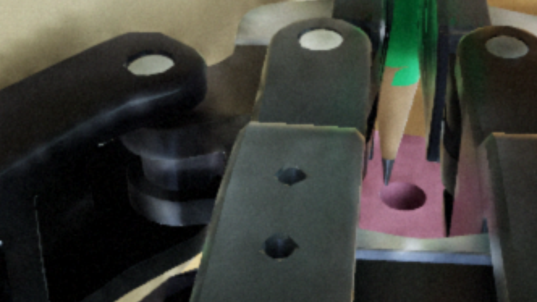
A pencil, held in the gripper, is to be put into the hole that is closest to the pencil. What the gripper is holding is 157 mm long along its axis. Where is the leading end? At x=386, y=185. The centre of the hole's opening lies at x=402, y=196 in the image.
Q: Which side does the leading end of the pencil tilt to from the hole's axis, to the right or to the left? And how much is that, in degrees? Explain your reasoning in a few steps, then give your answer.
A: Leading end at x=386, y=185
30 mm back along its center line: x=399, y=29
If it were straight, that would be at x=398, y=33
The difference has a component of 0.3 px to the right
At about 6.16 px/mm, that's 0.3 / 6.16 = 0.0 mm
Its rear end leans asin(0.0 / 30) = 0° that way
So: 0°

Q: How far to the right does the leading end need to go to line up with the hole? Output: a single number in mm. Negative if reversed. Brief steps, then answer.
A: Leading end at x=386, y=185, hole at x=402, y=196
Gap along the axis ≈ 2.0 mm
Pushed straight in, it lands at x=385, y=194
Its miss has a component of 17.6 px to the left
Scale that way ≈ 5.67 px/mm
Offset = 17.6 / 5.67 = 3.1 mm
So: +3.1

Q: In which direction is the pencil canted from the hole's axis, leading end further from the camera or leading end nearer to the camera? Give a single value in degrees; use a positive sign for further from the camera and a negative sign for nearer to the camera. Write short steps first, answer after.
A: If it were straight, the pencil would be seen about 54° from end-on
It's seen about 58° from end-on
Its rear end leans 58 - 54 = 4° further from the camera, so its leading end points nearer to the camera
So: -4
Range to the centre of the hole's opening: 17.4 cm
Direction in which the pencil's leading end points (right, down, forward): [-0.08, 0.92, 0.40]
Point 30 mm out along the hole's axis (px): x=416, y=46
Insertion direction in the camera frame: [-0.07, 0.89, 0.45]
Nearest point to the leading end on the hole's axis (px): x=403, y=186
